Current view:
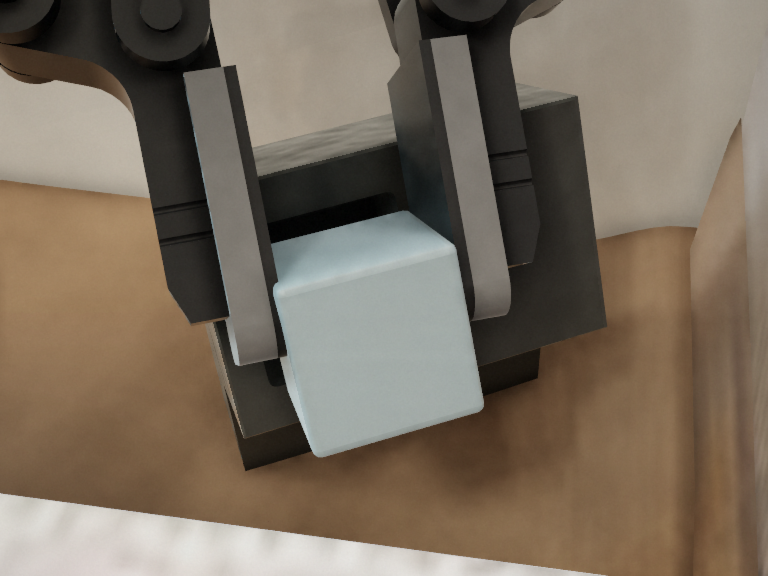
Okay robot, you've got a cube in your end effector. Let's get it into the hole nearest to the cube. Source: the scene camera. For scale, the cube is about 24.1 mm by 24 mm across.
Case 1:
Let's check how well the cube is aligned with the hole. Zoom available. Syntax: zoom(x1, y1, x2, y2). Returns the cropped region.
zoom(190, 110, 510, 430)
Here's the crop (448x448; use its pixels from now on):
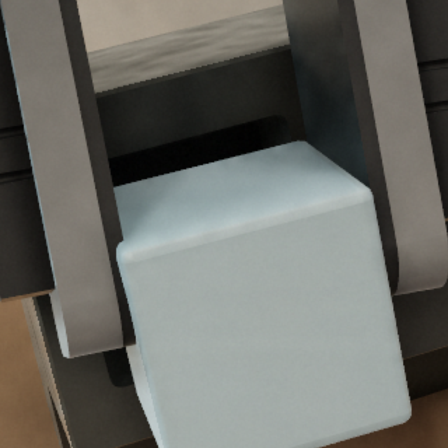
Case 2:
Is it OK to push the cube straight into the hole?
No. Tilt the cube's tail end 3 degrees to the right, pivoting on its leading end. Then guide it straight in.
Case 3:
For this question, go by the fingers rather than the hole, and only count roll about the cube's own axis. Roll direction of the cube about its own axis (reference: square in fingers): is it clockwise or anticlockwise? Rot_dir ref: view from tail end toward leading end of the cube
Anticlockwise
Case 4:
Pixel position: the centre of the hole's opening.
[198, 252]
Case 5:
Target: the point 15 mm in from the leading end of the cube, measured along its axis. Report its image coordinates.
[251, 311]
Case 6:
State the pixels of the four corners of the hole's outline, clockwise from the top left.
[57, 172], [285, 112], [327, 326], [112, 390]
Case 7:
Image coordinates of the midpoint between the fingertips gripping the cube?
[235, 248]
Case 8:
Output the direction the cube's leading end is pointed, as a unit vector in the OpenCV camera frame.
[-0.23, -0.26, 0.94]
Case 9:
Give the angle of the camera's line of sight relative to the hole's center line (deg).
21
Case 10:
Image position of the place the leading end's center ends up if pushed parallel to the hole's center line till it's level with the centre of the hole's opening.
[203, 249]
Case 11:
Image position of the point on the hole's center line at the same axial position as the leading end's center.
[215, 272]
